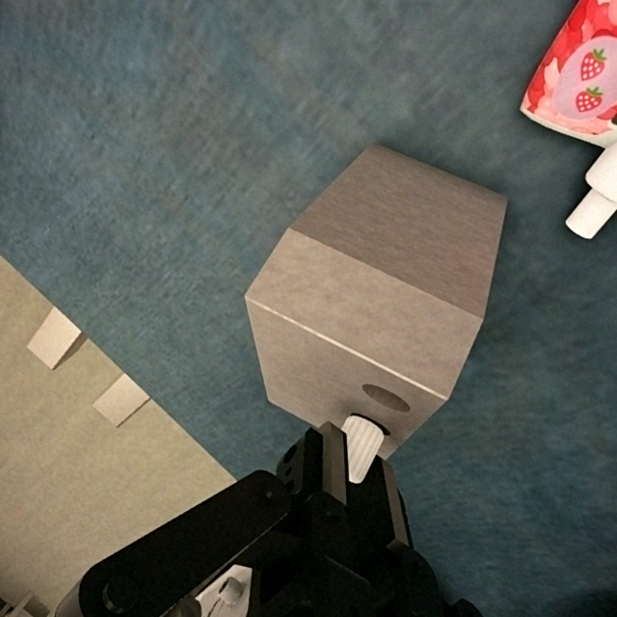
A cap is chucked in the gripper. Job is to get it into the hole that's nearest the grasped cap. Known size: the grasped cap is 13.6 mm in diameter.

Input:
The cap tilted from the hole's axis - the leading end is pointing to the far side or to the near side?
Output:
Far side
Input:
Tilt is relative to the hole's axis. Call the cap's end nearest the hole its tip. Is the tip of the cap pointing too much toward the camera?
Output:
No
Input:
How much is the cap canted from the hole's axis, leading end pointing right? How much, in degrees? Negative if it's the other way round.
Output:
1
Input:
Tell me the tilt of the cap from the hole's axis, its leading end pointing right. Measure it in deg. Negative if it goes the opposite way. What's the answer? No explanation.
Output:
1
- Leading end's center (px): (366, 425)
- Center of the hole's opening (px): (370, 424)
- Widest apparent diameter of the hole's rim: 44 px
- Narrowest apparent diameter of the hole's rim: 10 px
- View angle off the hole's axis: 77°
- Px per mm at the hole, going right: 3.0
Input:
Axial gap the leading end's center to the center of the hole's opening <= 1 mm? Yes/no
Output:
Yes
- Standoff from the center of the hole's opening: 0.4 mm
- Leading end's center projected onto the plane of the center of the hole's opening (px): (367, 423)
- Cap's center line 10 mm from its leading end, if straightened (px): (353, 451)
